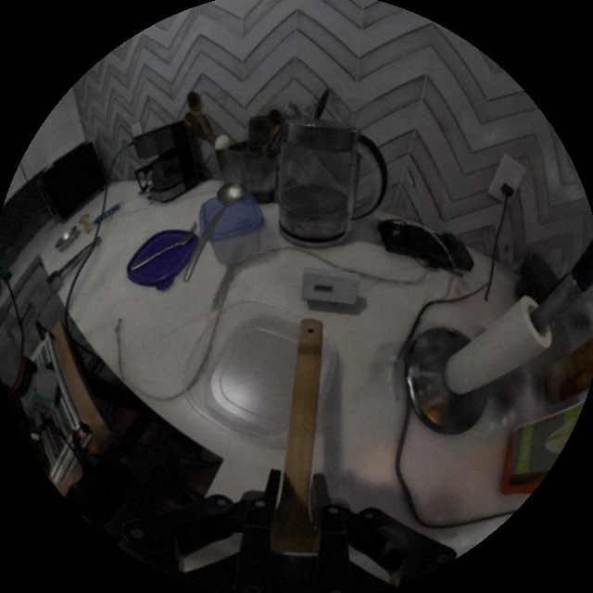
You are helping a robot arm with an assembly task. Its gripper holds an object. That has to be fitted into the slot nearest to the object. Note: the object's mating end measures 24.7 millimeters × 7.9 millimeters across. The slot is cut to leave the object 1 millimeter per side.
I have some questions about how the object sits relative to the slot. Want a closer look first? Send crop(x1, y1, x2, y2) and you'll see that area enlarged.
crop(250, 250, 380, 380)
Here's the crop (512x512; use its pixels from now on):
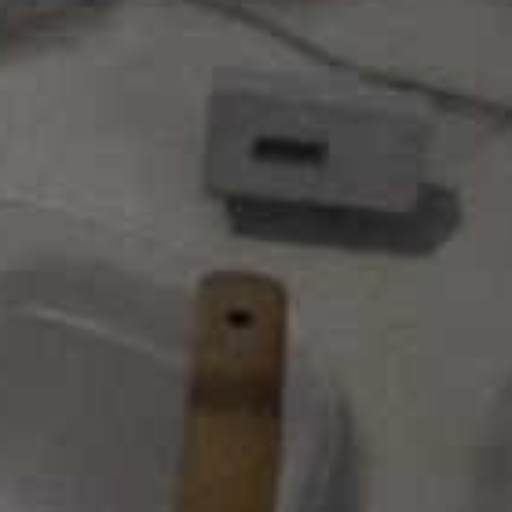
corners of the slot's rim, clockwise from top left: x=254, y=136, x=329, y=145, x=324, y=169, x=251, y=161
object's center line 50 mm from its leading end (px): x=231, y=423
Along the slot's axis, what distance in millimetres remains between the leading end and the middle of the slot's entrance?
Hard to tell from this far: roughly 50 to 81 mm. A closer look would settle it.
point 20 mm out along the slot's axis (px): x=290, y=178
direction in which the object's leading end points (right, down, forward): [0.11, -0.64, 0.76]
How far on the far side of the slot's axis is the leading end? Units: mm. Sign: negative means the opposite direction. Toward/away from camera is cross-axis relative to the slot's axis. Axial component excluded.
5
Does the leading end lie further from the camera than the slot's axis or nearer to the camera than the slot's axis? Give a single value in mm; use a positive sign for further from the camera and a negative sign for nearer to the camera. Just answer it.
5
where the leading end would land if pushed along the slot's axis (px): x=251, y=165
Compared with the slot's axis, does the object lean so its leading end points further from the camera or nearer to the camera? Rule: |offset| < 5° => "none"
nearer
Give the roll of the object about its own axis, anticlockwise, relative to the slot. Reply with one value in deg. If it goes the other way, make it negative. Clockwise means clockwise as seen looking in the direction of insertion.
0
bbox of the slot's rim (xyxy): [251, 136, 329, 169]
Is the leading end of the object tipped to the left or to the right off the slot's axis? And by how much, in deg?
right, 1°
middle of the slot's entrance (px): x=290, y=153
